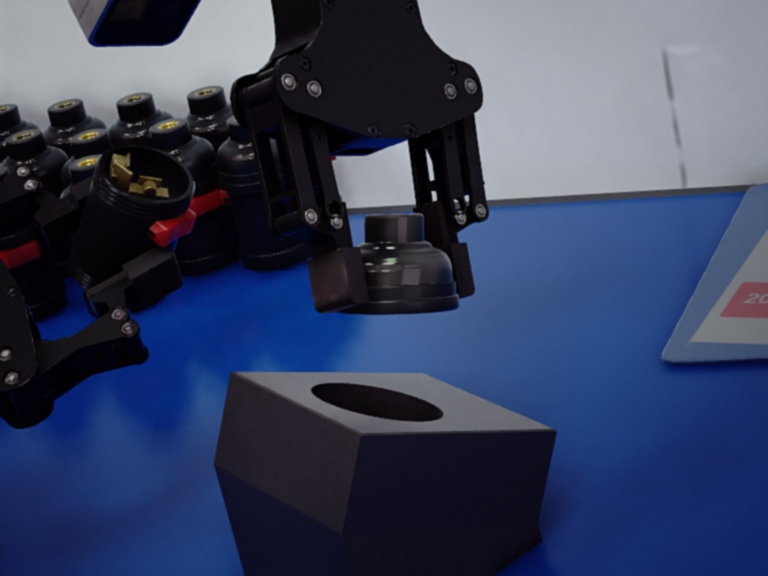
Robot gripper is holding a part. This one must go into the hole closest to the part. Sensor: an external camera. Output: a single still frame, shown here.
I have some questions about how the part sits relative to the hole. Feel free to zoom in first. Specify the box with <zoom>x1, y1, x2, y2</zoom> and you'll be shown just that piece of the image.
<zoom>140, 150, 510, 520</zoom>
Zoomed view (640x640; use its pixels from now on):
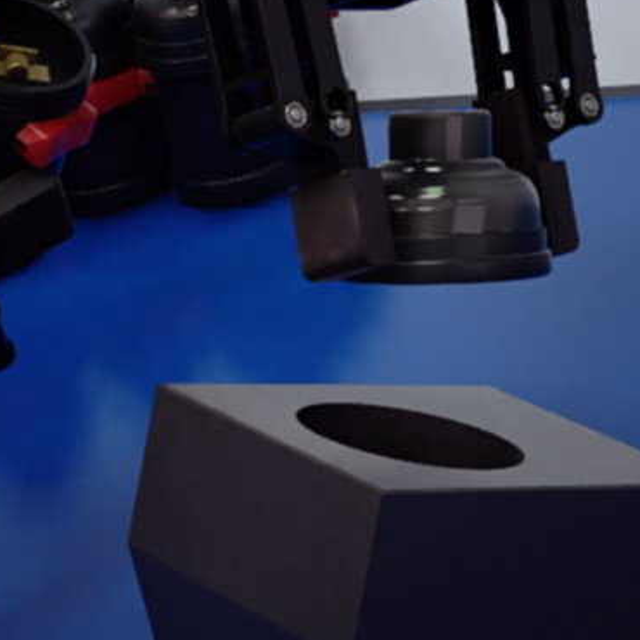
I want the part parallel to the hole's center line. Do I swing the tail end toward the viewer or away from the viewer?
Toward
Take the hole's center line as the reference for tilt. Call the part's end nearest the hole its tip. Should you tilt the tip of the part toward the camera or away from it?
away
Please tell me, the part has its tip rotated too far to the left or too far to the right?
Too far to the right.
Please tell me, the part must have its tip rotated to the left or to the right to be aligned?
To the left.
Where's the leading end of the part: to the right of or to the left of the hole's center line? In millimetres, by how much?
0.3 mm right
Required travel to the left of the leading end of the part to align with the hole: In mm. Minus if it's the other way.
0.3
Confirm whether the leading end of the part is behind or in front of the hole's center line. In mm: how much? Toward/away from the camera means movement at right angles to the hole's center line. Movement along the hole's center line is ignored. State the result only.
0.7 mm behind
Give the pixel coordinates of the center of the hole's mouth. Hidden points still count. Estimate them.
[410, 435]
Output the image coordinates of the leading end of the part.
[443, 276]
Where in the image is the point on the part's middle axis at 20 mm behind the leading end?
[440, 171]
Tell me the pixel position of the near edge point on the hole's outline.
[405, 461]
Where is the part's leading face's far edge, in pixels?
[446, 268]
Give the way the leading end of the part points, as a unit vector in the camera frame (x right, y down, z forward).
[0.02, 1.00, 0.06]
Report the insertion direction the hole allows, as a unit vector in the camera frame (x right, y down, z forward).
[-0.19, 0.97, 0.16]
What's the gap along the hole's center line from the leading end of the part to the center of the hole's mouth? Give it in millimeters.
31.2 mm
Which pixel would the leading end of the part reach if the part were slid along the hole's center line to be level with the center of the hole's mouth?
[412, 435]
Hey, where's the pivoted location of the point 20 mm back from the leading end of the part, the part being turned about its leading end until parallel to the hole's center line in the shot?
[463, 173]
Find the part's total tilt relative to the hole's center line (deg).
14
